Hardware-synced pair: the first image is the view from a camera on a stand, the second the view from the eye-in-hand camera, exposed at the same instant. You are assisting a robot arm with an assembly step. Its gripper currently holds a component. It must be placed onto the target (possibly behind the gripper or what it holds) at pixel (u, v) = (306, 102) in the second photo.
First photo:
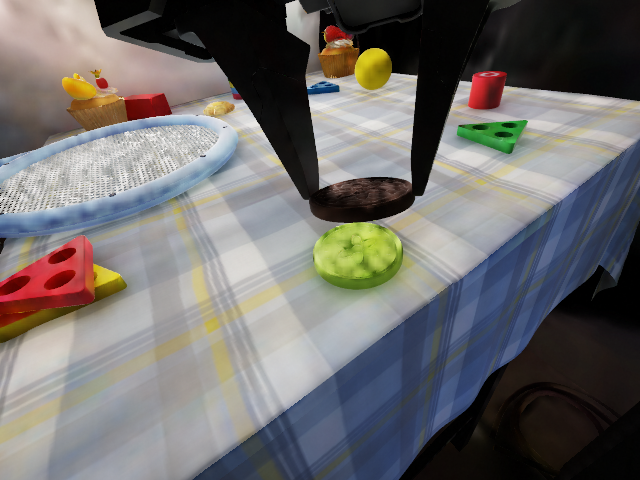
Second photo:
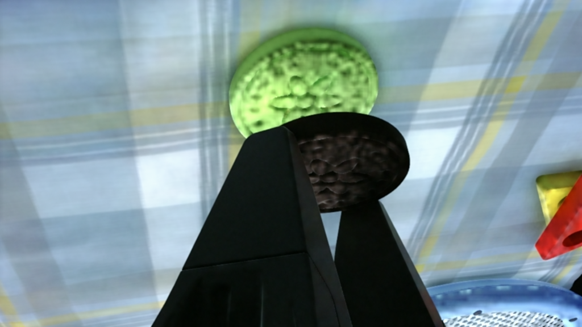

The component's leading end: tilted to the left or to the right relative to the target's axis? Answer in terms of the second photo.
right

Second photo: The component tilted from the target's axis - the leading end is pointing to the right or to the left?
right

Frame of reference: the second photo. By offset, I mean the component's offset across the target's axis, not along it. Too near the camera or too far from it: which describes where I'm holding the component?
Too near the camera.

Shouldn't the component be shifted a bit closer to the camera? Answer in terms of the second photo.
No

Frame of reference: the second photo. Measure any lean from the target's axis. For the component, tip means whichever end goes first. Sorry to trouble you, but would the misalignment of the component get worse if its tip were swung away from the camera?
No

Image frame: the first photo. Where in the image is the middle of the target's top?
(356, 247)

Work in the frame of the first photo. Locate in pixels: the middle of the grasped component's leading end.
(361, 204)

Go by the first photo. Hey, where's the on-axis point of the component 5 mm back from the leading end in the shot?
(359, 193)

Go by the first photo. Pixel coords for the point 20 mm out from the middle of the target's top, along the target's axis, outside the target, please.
(355, 213)

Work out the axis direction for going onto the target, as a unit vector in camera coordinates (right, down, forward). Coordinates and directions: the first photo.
[0.11, 0.78, 0.61]

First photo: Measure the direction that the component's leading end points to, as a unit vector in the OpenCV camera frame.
[0.17, 0.89, 0.43]

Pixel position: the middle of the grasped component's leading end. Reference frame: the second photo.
(327, 157)

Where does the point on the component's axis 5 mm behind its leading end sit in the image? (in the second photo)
(330, 174)

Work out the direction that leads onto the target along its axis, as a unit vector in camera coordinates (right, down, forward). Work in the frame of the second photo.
[-0.20, -0.73, 0.66]

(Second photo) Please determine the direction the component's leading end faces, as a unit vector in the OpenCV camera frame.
[-0.12, -0.86, 0.49]

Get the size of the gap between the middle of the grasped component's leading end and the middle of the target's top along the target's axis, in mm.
26 mm

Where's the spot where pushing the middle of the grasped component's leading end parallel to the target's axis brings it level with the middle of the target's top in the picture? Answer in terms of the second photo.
(306, 92)

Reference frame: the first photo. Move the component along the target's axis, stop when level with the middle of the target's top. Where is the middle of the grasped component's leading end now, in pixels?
(362, 250)
